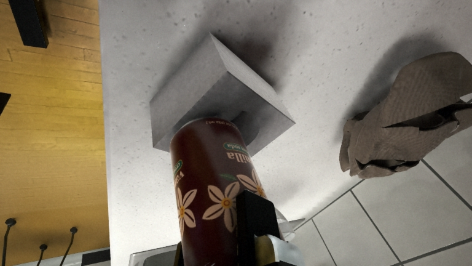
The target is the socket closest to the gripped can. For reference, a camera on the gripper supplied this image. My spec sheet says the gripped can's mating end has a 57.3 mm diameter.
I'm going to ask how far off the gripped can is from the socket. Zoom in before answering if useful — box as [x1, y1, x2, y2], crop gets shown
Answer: [30, 36, 260, 266]
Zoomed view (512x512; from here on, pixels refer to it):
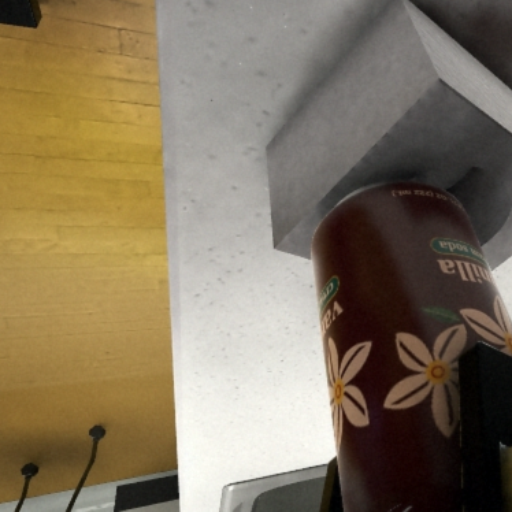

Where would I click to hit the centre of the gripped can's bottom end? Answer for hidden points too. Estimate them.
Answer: [388, 223]

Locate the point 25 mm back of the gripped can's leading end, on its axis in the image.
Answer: [402, 278]

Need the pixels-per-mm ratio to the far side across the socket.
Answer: 1.6

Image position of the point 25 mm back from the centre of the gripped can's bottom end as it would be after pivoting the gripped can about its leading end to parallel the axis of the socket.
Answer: [403, 278]

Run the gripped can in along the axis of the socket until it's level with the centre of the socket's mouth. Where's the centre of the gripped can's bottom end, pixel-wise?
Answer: [387, 221]

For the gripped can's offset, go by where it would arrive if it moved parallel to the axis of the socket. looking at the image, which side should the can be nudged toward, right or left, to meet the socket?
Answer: right

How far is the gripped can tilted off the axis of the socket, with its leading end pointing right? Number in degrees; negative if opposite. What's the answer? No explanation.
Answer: 0.2

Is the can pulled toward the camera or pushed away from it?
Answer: pulled

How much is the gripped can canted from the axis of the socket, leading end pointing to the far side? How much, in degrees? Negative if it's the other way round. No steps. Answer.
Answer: 0.7

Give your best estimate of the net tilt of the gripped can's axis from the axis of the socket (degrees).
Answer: 0.7
